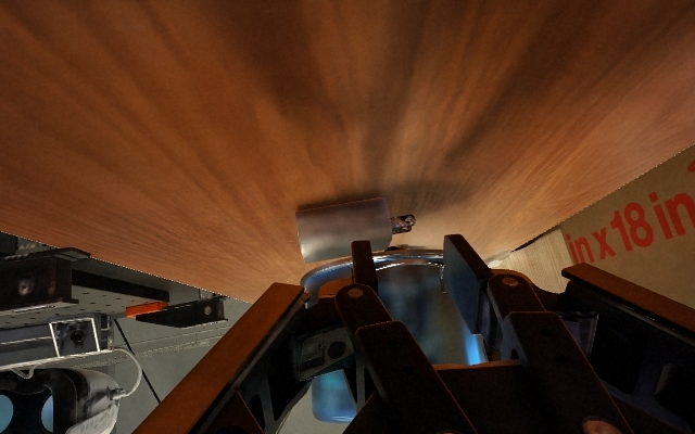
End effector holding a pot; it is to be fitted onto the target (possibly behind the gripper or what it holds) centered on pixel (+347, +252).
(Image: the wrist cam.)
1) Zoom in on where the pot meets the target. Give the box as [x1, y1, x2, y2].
[230, 114, 550, 434]
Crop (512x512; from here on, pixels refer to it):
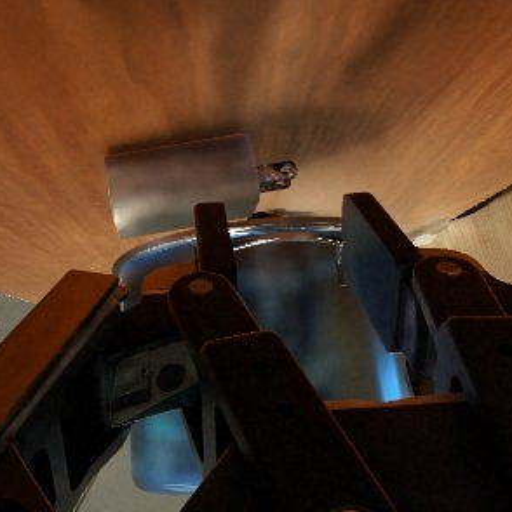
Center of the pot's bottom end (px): (253, 258)
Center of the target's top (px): (187, 221)
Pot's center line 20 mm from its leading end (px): (260, 317)
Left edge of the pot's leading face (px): (111, 272)
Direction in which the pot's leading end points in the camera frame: [-0.08, -0.93, 0.37]
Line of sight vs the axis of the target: 79°
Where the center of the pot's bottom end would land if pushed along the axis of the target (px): (245, 216)
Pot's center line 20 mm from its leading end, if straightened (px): (266, 317)

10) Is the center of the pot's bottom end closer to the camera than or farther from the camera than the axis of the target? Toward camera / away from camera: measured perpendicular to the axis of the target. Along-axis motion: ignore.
Farther

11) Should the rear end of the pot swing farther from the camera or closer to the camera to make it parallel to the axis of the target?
Farther

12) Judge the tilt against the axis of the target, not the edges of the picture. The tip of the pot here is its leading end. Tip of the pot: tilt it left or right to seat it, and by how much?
Left by 5°

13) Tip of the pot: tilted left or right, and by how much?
Right by 5°
